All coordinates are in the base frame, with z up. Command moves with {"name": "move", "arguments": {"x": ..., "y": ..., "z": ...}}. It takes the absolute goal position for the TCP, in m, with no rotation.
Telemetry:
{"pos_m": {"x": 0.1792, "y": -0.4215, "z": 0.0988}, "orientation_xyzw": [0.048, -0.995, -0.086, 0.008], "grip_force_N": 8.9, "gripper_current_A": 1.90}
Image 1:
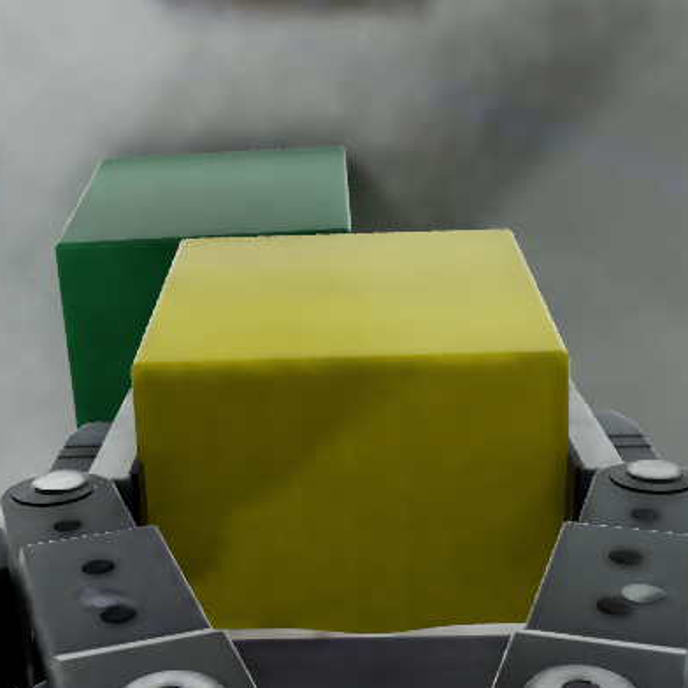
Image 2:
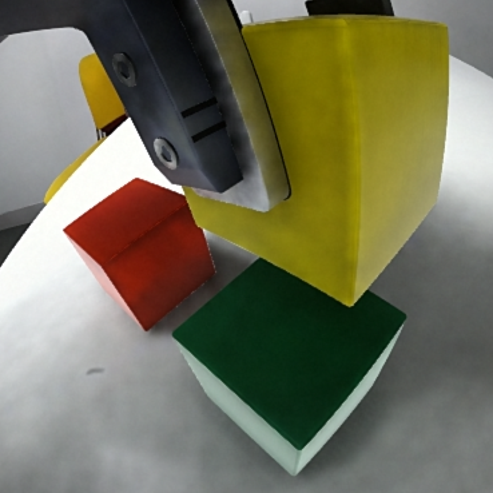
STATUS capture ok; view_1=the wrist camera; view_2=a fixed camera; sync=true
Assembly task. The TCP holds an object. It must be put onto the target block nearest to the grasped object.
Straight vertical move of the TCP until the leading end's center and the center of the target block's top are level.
{"name": "move", "arguments": {"x": 0.1792, "y": -0.4215, "z": 0.0777}}

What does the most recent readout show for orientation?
[0.048, -0.995, -0.086, 0.008]

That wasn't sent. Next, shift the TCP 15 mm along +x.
{"name": "move", "arguments": {"x": 0.1942, "y": -0.4215, "z": 0.0988}}
